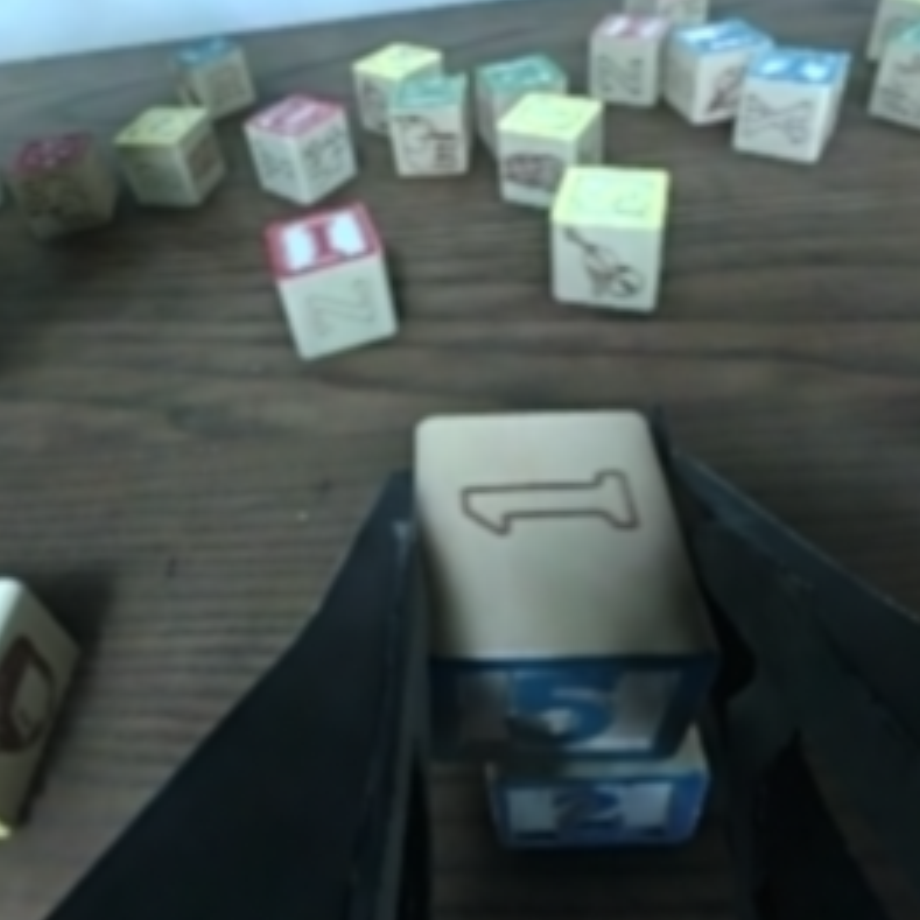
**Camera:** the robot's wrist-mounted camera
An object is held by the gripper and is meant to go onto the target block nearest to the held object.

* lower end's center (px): (535, 636)
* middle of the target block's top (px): (577, 656)
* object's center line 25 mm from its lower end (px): (545, 539)
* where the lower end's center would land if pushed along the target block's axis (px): (537, 672)
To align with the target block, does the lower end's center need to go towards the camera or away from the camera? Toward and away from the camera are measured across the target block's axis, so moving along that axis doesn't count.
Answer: away
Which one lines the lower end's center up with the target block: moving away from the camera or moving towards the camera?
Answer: away
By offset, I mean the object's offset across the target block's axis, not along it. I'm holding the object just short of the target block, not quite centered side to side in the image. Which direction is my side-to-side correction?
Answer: Rightward.
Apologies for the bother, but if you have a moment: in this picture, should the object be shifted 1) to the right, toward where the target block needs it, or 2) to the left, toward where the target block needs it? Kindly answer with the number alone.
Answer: 1
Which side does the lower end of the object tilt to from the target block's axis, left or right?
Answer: left
